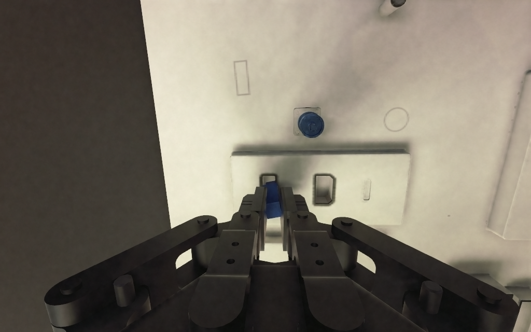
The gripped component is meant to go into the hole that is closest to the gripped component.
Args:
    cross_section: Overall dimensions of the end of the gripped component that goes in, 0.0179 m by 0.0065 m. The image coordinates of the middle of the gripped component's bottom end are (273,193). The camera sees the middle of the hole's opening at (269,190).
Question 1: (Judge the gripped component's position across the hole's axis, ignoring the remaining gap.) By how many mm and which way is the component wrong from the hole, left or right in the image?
3 mm right
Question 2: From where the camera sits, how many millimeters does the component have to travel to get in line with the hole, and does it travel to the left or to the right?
3 mm, to the left
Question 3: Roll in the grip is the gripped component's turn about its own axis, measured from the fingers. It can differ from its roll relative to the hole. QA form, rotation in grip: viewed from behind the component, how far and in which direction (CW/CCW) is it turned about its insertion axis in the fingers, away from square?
13° CCW
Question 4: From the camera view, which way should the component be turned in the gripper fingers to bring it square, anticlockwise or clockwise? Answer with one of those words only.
clockwise
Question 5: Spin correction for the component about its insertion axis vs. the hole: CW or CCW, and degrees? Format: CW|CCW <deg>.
CW 13
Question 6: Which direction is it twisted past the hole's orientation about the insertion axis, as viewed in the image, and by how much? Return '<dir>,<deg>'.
counterclockwise,13
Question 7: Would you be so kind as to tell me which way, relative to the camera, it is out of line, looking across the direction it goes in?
Away from the camera
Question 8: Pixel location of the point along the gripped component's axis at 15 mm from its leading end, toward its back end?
(273,202)
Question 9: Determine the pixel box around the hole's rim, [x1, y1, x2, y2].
[262, 176, 275, 203]
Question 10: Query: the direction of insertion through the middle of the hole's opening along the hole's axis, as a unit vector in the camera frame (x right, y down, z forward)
[0.04, -0.27, 0.96]
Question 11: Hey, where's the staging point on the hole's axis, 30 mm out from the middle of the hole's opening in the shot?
(267,209)
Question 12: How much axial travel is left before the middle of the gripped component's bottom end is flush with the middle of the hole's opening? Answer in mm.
1 mm
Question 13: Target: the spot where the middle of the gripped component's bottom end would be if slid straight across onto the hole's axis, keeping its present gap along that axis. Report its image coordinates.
(269,190)
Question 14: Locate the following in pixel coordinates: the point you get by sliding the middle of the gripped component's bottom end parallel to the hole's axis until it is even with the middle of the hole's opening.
(273,193)
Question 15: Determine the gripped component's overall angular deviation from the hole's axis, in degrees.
1 degree
